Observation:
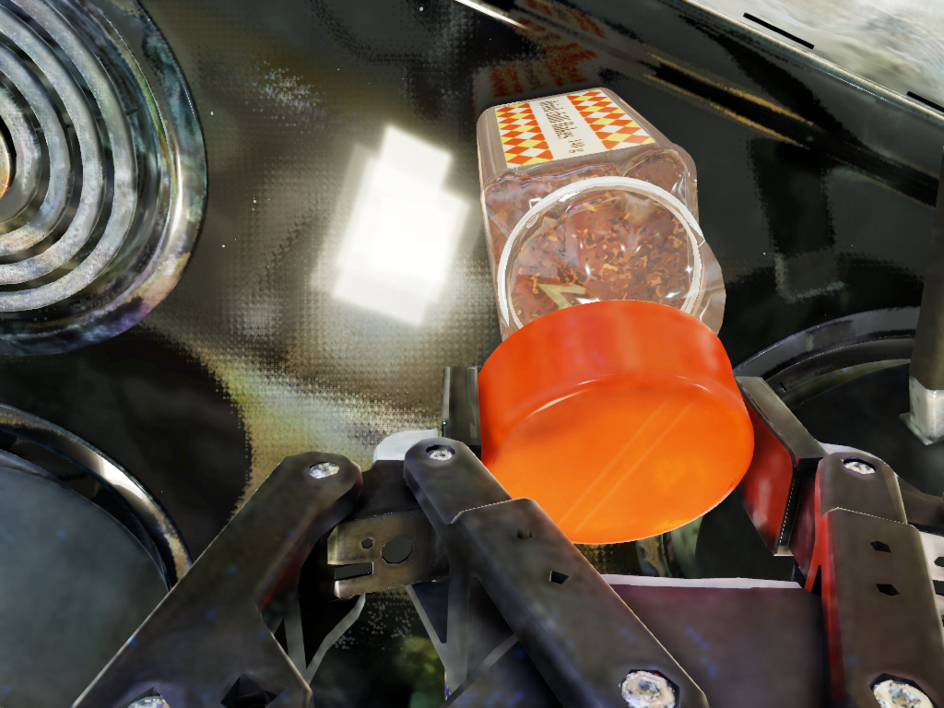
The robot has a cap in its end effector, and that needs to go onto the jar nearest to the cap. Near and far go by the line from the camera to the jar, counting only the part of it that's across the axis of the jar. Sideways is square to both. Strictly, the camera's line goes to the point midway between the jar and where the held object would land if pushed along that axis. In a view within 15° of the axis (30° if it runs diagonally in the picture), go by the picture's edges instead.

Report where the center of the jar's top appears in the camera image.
(617,314)

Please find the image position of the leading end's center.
(599,394)

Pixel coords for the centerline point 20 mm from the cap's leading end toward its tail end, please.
(614,466)

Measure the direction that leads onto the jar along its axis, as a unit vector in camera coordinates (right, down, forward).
[-0.01, -0.46, 0.89]

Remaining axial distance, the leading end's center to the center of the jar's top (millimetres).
15.9 mm

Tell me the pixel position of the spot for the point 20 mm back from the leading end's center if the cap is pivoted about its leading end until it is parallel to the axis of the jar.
(615,446)

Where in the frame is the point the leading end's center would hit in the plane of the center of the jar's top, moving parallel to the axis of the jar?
(589,361)

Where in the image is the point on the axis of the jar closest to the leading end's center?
(630,344)

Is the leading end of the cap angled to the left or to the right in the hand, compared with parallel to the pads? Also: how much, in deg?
Left, 3°

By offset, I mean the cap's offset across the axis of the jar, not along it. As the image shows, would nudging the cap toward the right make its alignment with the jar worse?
No

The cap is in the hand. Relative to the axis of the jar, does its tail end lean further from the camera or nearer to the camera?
Further

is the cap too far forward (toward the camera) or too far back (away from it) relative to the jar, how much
too far back, 9.4 mm

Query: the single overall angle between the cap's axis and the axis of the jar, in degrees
16°
